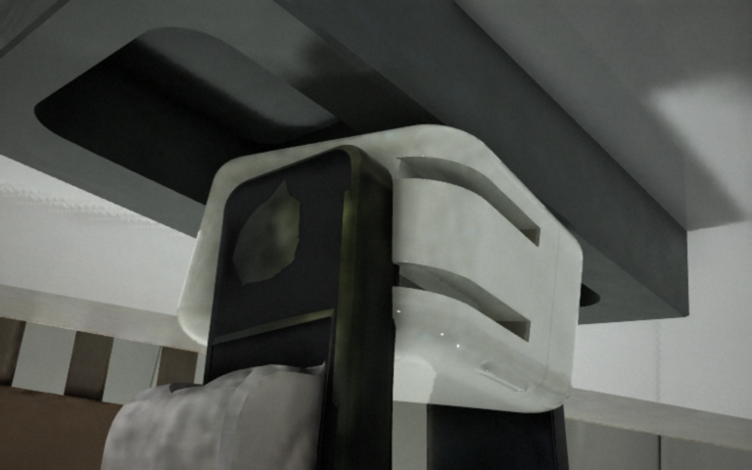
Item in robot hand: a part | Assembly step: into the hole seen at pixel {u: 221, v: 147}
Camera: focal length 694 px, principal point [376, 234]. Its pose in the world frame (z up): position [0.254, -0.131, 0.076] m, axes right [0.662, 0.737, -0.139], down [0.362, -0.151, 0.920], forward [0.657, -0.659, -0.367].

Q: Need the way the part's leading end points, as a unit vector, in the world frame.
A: [0.00, 0.05, -1.00]
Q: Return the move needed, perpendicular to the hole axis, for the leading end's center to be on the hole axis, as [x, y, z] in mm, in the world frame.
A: [-20.4, -21.9, 0.0]
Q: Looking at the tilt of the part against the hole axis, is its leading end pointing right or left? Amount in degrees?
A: Right, 2°
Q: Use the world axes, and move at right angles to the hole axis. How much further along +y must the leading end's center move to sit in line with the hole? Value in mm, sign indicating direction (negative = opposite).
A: -22
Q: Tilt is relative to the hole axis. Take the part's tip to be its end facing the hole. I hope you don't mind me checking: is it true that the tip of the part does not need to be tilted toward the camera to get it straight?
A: Yes
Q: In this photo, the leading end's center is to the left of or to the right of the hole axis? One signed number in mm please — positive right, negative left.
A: 30
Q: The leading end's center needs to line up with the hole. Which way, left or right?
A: Left
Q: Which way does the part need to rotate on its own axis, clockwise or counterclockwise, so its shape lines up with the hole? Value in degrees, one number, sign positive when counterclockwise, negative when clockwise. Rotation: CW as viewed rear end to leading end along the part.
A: 7
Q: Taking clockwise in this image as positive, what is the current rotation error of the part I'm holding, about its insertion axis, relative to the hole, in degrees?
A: +7°
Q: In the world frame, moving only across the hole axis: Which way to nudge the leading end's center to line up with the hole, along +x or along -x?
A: -x
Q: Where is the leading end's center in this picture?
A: [405, 197]
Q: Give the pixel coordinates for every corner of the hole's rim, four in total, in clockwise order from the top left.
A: [17, 116], [178, 9], [426, 177], [245, 224]
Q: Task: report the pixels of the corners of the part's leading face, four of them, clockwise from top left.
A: [214, 152], [460, 106], [586, 240], [373, 251]
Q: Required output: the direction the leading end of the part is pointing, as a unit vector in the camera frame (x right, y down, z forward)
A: [0.18, -0.93, 0.33]
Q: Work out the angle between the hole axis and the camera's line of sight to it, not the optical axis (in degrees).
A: 64°
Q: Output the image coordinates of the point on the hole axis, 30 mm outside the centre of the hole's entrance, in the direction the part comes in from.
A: [174, 331]
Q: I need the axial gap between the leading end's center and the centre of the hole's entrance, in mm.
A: 4 mm
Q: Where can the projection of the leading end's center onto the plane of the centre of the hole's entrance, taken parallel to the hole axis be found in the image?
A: [409, 172]
